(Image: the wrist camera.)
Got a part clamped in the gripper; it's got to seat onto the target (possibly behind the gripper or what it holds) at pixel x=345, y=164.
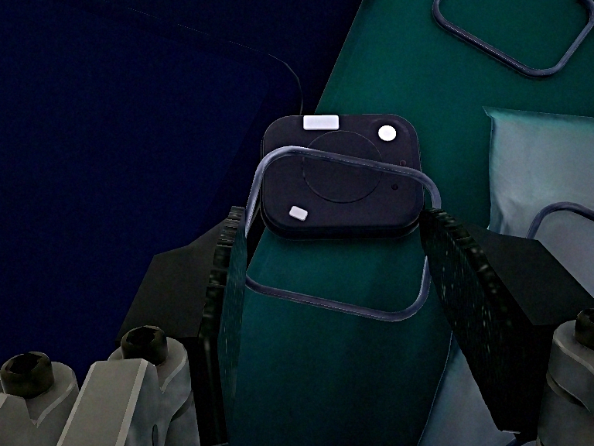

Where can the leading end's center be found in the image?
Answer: (338, 230)

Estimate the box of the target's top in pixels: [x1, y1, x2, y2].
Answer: [269, 112, 421, 220]

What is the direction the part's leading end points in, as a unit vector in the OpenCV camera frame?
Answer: [0.01, 0.36, 0.93]

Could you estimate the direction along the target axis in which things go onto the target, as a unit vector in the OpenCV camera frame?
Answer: [0.01, 0.38, 0.93]

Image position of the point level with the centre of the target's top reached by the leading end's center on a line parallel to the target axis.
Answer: (336, 243)

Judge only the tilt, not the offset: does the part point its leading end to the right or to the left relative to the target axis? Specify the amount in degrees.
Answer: 0°

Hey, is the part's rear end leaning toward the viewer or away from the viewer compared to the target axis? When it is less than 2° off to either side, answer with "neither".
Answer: neither

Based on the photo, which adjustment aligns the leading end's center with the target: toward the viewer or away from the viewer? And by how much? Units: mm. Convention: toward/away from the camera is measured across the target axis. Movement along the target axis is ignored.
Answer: Away, 21 mm

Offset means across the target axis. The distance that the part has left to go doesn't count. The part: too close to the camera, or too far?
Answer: Too close

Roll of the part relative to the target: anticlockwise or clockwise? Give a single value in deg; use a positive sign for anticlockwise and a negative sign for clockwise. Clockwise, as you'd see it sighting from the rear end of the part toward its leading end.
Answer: -11

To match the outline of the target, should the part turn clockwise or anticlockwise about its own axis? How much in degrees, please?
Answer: Anticlockwise, 11°

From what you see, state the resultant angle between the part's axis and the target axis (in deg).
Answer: 1°
